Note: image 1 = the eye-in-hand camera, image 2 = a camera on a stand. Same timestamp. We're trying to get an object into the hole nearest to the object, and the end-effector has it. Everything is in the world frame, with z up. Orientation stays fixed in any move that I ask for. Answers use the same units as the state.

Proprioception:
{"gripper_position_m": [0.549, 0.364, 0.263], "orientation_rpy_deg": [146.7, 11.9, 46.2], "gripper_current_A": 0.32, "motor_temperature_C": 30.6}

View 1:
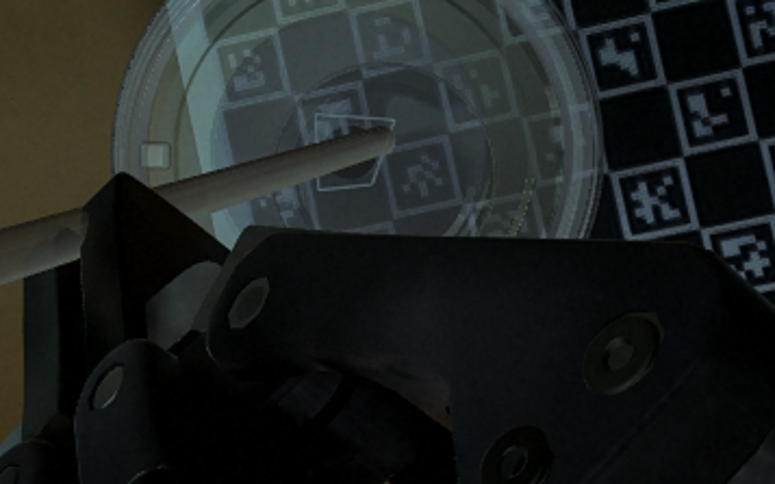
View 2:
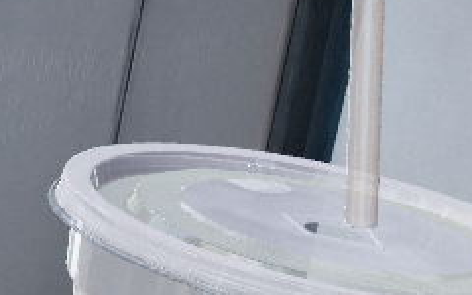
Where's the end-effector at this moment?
[0.549, 0.364, 0.263]
